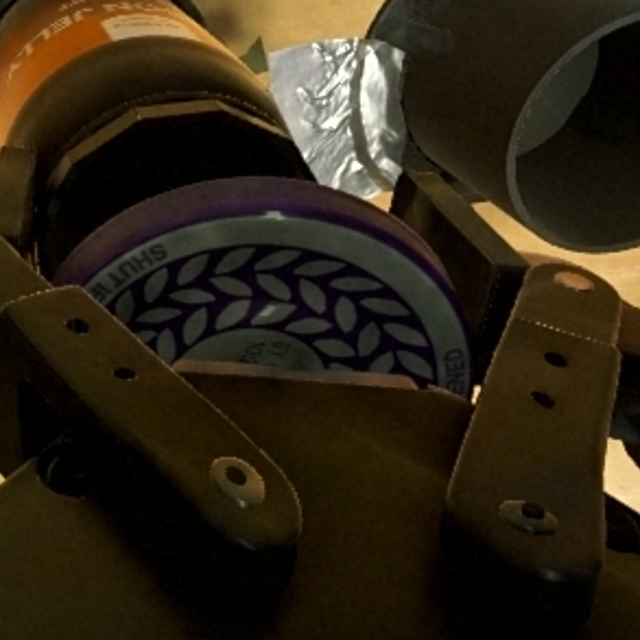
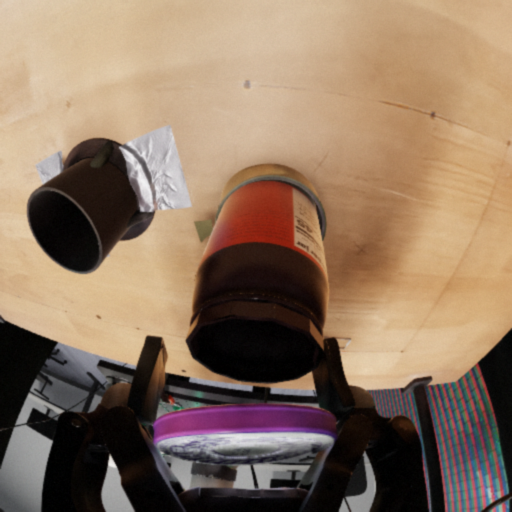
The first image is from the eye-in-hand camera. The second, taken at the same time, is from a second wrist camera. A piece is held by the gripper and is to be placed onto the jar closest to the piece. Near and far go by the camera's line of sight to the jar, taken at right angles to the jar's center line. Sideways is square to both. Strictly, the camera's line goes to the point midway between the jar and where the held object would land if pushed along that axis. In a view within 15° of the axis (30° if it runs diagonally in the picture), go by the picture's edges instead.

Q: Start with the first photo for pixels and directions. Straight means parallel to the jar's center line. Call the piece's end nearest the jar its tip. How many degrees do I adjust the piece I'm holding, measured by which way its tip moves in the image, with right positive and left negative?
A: -9°
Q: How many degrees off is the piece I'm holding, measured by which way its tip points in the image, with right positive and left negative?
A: 9°
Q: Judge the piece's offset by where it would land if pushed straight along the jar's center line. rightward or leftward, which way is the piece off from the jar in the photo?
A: leftward
